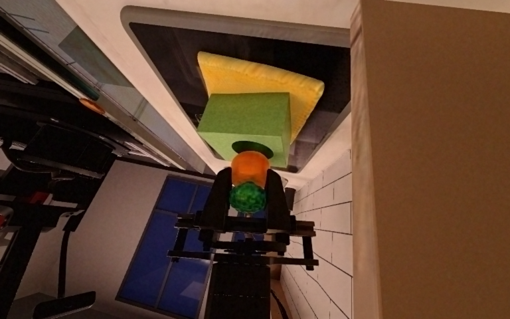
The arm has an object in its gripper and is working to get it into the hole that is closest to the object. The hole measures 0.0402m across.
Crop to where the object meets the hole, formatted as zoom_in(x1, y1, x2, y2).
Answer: zoom_in(200, 120, 320, 240)
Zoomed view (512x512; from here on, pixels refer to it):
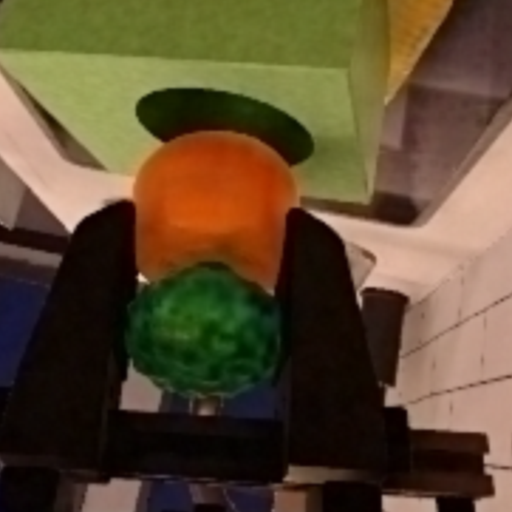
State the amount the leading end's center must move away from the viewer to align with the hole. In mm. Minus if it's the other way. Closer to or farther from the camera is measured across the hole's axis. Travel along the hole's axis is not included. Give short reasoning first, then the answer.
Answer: Leading end at (217, 178), hole at (224, 132)
Gap along the axis ≈ 8.2 mm
Pushed straight in, it lands at (225, 145)
Its miss has a component of 12.3 px away from the viewer
Scale that way ≈ 1.71 px/mm
Offset = 12.3 / 1.71 = 7.2 mm
Answer: -7.2
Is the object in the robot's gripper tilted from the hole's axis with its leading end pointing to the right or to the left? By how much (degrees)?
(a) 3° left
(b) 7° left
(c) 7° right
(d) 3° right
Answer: b
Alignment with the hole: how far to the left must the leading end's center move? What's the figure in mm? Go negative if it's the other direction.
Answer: 0.8
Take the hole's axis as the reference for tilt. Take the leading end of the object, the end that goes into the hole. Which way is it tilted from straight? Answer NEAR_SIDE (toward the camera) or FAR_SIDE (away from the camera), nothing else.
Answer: FAR_SIDE
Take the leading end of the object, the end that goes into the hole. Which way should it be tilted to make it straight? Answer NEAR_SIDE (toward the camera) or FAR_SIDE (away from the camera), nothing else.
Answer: NEAR_SIDE
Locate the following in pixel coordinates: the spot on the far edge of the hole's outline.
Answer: (217, 164)
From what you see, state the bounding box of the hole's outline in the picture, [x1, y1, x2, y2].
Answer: [135, 87, 313, 169]
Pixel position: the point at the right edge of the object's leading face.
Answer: (289, 188)
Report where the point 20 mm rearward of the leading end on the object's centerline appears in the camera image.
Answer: (212, 252)
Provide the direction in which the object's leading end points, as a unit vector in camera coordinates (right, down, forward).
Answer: [0.03, -0.76, 0.65]
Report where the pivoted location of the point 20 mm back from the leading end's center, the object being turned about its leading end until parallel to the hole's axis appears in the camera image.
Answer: (197, 263)
